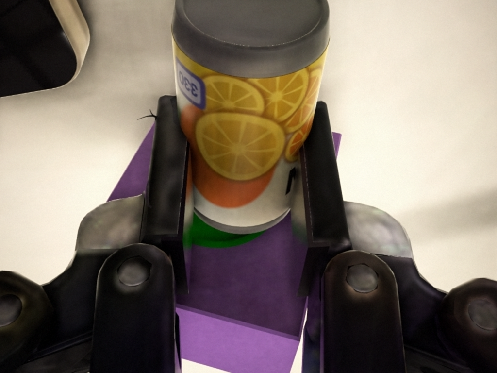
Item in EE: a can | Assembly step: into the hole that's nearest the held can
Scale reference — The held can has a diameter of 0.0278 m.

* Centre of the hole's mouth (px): [217, 196]
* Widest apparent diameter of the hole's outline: 109 px
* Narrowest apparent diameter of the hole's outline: 83 px
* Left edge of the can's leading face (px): [185, 185]
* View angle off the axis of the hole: 41°
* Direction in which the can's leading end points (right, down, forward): [-0.05, 0.62, 0.78]
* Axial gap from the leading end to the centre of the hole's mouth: 8.2 mm
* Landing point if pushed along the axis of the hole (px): [238, 209]
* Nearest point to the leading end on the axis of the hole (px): [218, 175]
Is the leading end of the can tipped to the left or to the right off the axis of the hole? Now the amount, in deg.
1° right
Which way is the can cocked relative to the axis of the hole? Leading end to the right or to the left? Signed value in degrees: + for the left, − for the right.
-1
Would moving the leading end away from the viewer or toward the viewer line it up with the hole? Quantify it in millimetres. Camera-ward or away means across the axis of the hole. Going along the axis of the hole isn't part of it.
3.9 mm away
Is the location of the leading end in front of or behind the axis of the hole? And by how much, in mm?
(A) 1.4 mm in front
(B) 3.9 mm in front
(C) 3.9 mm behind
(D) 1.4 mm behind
B
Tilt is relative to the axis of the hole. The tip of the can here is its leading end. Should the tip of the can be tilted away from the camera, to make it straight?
No
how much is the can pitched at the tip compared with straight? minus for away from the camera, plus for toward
-4°
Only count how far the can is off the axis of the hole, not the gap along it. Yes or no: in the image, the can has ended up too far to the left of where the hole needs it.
No
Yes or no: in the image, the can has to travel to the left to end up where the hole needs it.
Yes
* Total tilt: 4°
